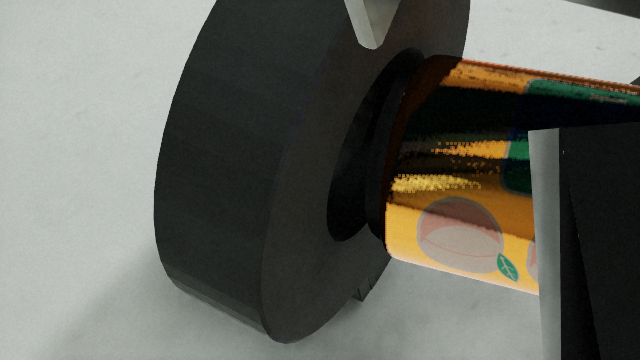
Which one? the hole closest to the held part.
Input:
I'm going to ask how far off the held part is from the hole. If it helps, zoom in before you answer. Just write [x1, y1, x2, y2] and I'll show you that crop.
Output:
[250, 0, 570, 320]
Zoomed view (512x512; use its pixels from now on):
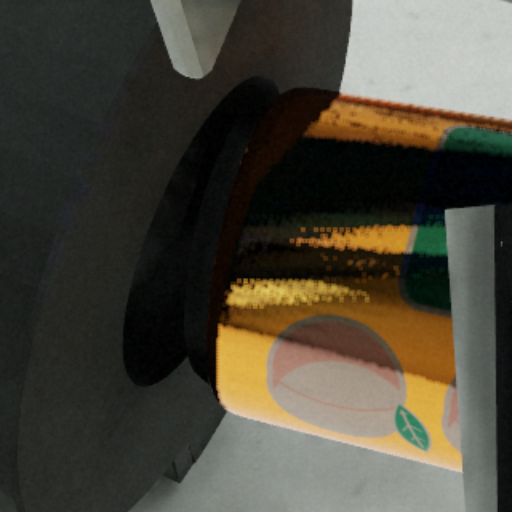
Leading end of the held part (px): (231, 243)
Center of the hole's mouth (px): (207, 234)
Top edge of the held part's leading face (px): (262, 107)
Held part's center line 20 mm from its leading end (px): (342, 266)
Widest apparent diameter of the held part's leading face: 280 px
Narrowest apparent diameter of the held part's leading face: 76 px
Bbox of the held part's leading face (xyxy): [180, 104, 275, 378]
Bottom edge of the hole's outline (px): (143, 386)
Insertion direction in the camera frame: [-0.86, -0.38, 0.35]
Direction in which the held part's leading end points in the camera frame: [-0.91, -0.21, 0.35]
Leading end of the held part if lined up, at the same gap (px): (229, 243)
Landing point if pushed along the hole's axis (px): (209, 234)

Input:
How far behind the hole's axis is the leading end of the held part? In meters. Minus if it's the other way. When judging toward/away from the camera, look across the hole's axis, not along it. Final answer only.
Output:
0.0011

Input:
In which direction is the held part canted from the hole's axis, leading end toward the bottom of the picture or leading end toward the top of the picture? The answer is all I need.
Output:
Down

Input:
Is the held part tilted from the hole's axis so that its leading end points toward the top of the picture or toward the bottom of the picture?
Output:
Down
